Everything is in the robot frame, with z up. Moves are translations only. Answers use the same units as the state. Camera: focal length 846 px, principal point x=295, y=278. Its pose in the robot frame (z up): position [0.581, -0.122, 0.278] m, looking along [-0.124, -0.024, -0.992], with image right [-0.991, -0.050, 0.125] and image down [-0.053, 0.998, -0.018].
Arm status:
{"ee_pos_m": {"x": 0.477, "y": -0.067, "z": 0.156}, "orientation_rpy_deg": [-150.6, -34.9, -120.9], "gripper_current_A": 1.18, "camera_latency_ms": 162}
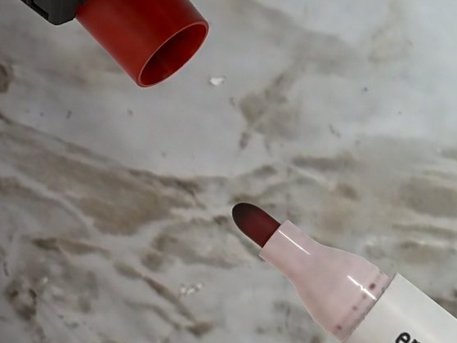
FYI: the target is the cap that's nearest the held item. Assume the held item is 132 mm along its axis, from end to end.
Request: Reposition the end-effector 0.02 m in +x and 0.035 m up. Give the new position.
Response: {"x": 0.497, "y": -0.067, "z": 0.191}
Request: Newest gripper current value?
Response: 1.18 A
